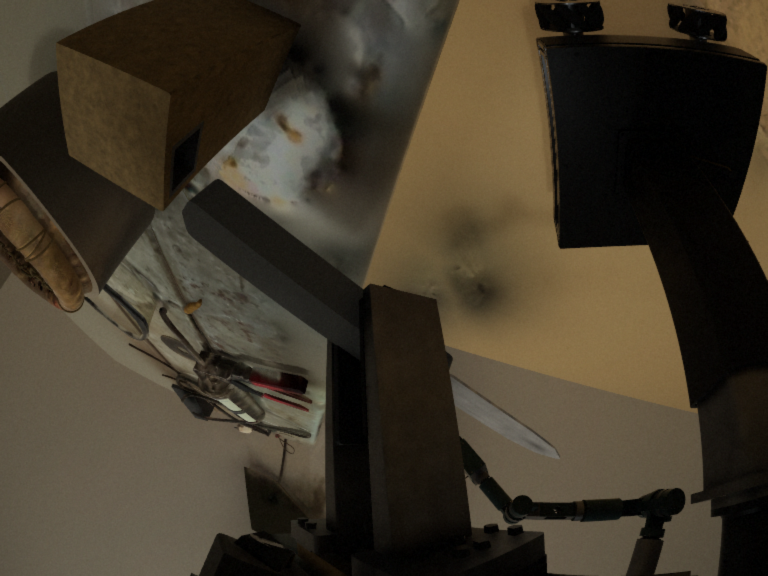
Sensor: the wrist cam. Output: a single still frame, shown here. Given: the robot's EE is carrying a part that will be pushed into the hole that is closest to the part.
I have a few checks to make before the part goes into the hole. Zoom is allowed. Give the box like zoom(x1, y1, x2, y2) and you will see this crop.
zoom(90, 30, 400, 340)
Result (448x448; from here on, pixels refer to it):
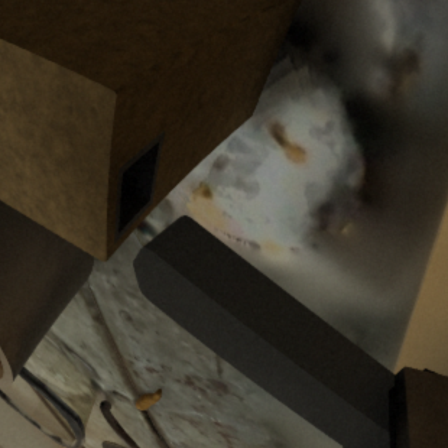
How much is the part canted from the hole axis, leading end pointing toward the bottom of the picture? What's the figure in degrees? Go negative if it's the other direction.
-8
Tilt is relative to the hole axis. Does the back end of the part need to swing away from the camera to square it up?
Yes
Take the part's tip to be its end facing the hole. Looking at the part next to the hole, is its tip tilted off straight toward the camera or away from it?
Its tip is tilted off away from the camera.
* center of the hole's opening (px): (137, 188)
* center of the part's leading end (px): (151, 246)
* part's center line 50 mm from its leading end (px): (331, 385)
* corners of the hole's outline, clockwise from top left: (122, 173), (159, 141), (150, 200), (118, 233)
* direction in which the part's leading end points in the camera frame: [-0.78, -0.59, -0.20]
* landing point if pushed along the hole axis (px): (114, 225)
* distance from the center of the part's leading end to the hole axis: 10 mm
